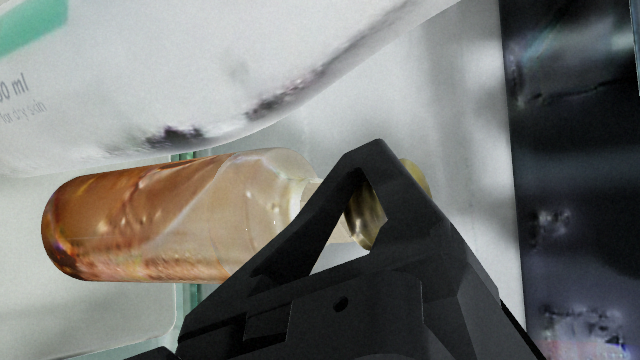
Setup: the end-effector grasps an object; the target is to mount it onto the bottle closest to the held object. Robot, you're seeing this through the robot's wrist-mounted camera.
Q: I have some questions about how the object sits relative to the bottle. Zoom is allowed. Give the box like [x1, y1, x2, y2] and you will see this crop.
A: [280, 160, 430, 310]
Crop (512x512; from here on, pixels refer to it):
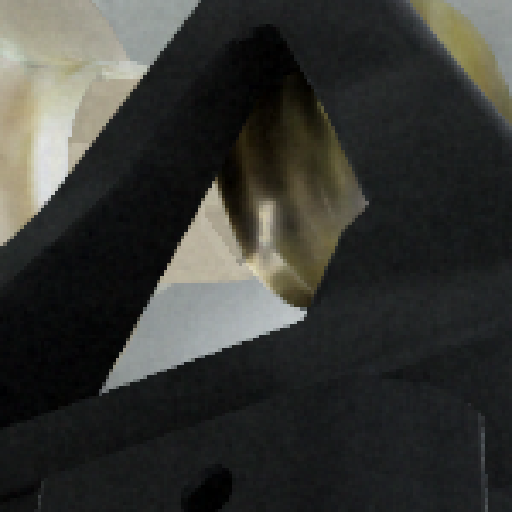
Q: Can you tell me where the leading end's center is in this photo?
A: (289, 168)
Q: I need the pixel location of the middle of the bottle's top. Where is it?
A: (249, 170)
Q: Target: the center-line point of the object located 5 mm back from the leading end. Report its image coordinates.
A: (336, 158)
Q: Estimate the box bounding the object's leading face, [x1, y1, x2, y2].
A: [209, 32, 362, 310]
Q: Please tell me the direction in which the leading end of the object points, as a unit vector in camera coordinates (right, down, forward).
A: [-0.80, 0.22, 0.55]
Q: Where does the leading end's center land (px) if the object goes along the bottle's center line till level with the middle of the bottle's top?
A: (253, 171)
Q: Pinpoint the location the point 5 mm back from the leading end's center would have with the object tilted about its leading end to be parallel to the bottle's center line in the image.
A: (337, 165)
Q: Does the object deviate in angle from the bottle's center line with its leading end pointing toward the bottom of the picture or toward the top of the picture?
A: Down
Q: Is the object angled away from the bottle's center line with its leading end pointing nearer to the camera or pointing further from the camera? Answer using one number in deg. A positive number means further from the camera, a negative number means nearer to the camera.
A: +1
